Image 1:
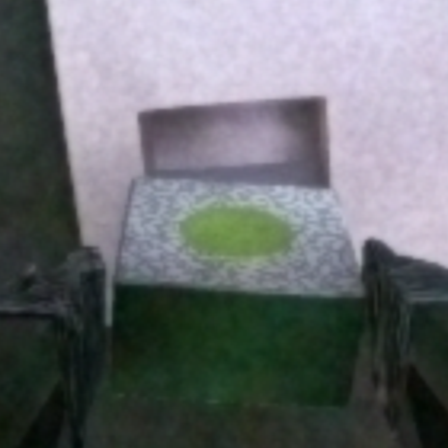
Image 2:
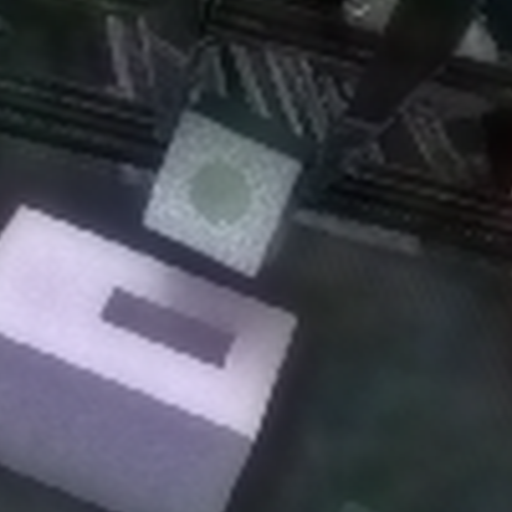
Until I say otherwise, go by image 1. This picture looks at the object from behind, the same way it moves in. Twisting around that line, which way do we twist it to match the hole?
Counterclockwise.
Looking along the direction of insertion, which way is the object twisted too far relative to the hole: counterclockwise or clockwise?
clockwise
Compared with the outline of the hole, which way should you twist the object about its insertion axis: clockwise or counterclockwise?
Twist it counterclockwise.
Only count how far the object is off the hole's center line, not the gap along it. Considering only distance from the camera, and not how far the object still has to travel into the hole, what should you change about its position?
Move it closer to the camera
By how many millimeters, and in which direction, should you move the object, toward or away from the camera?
3.5 mm toward the camera
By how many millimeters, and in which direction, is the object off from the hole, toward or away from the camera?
3.5 mm away from the camera
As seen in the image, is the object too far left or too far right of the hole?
Too far left
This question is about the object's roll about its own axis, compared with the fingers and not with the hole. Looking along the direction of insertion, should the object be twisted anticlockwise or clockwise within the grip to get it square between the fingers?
anticlockwise
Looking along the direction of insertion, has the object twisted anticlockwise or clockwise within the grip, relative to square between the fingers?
clockwise
